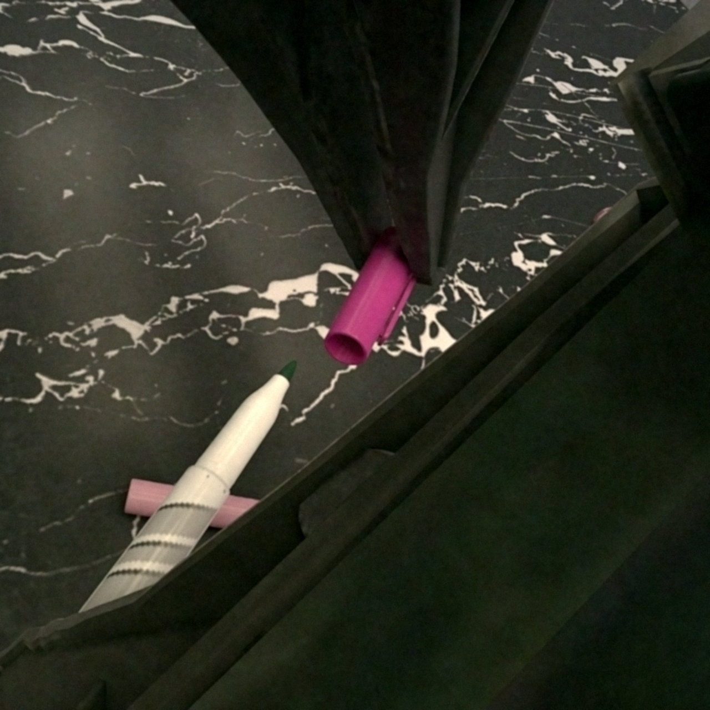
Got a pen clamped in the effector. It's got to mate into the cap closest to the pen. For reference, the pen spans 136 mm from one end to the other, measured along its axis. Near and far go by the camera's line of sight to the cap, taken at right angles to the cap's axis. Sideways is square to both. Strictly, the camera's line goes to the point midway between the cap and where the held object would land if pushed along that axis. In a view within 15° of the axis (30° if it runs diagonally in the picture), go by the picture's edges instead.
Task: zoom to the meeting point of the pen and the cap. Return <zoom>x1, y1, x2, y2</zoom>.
<zoom>200, 220, 410, 430</zoom>
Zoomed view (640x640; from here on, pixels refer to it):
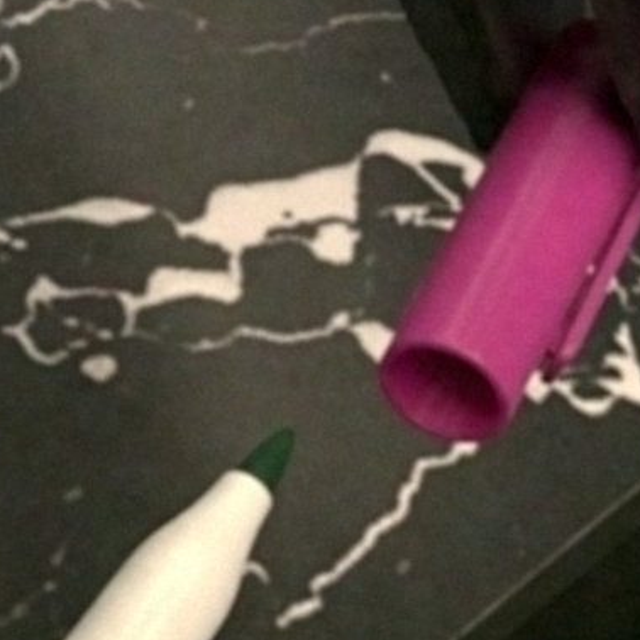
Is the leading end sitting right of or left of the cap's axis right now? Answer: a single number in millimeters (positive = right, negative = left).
-8.7
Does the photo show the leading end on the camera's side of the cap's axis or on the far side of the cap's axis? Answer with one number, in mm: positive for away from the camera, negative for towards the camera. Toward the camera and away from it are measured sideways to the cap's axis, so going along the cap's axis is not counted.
7.0
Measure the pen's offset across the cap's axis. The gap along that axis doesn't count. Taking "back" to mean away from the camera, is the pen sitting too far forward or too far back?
too far back
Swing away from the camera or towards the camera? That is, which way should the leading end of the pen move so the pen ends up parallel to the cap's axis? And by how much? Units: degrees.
Away, 2 degrees
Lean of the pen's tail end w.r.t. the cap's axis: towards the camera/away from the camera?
Away
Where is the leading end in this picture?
[291, 428]
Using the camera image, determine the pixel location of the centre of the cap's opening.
[442, 393]
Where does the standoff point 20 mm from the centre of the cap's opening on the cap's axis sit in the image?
[337, 592]
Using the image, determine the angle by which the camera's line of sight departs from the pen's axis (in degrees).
56 degrees
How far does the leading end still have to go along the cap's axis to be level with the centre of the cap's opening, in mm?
4.6 mm
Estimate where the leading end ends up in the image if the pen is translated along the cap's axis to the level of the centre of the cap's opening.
[316, 387]
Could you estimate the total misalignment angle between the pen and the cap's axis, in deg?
5 degrees
